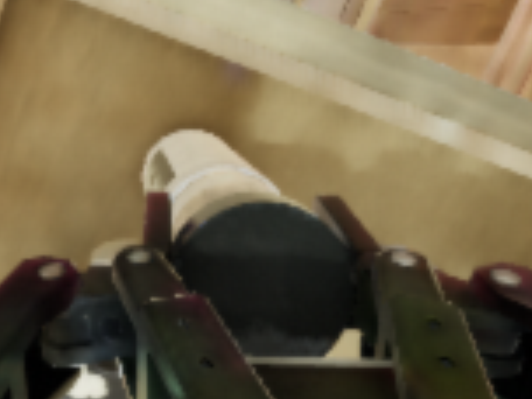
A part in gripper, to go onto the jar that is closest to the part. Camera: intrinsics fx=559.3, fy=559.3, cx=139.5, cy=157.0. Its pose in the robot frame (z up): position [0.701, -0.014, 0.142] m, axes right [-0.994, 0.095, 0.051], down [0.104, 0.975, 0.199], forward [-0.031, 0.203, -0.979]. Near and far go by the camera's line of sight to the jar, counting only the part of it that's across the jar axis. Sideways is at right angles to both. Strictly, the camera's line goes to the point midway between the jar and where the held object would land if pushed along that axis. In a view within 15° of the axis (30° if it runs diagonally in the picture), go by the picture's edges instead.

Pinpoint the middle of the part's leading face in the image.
(251, 275)
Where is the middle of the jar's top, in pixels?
(233, 246)
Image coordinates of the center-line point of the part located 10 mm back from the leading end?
(260, 290)
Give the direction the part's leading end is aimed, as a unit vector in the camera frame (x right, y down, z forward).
[-0.01, -0.14, 0.99]
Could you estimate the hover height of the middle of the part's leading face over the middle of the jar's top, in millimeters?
22.3 mm
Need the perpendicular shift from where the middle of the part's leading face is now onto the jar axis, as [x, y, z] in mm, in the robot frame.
[-0.3, 0.3, 0.0]
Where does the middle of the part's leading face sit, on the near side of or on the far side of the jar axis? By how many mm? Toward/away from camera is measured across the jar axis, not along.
Near side, 0.4 mm
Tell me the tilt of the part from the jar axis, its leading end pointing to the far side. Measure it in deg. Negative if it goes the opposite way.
4.3
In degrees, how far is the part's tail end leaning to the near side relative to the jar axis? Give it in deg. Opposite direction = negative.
4.3
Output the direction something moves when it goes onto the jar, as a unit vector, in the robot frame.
[0.00, 0.00, -1.00]
